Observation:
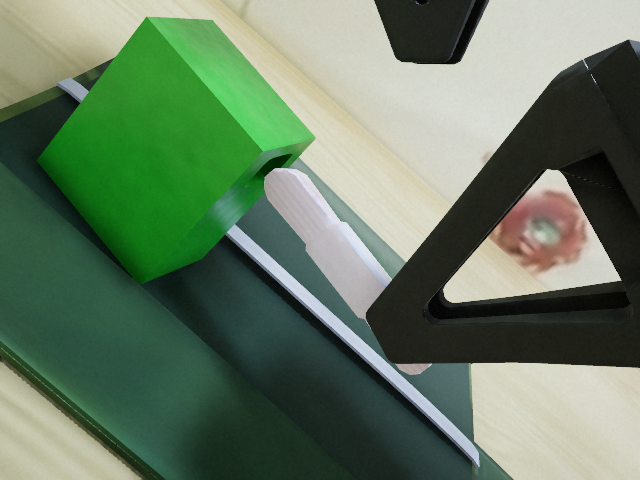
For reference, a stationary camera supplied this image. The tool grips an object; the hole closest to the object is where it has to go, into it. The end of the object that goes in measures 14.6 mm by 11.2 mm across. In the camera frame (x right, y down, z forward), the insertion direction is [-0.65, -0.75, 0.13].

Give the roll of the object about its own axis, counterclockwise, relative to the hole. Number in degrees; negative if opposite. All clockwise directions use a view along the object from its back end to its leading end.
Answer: -13

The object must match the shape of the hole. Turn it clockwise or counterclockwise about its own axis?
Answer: Counterclockwise

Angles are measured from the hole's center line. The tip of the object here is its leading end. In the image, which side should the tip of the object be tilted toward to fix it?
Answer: Left

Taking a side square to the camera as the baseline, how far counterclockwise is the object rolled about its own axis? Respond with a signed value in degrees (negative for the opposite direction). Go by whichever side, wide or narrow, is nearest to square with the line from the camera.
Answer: 13

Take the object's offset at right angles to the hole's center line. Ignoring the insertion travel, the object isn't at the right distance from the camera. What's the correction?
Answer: Move it farther from the camera.

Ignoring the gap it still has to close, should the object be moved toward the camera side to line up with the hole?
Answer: No

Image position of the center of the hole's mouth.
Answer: (268, 170)

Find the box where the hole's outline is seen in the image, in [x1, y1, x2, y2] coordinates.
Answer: [241, 152, 295, 189]

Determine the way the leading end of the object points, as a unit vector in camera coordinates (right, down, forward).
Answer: [-0.61, -0.78, 0.12]

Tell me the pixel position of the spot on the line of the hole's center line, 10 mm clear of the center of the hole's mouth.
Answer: (293, 198)

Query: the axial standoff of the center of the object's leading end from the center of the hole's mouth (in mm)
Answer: 2

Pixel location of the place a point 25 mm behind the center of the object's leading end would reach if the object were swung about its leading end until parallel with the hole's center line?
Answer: (338, 245)

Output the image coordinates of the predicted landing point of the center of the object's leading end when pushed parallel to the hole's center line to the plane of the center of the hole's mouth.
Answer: (270, 166)

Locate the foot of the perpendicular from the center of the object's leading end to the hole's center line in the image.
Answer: (274, 177)
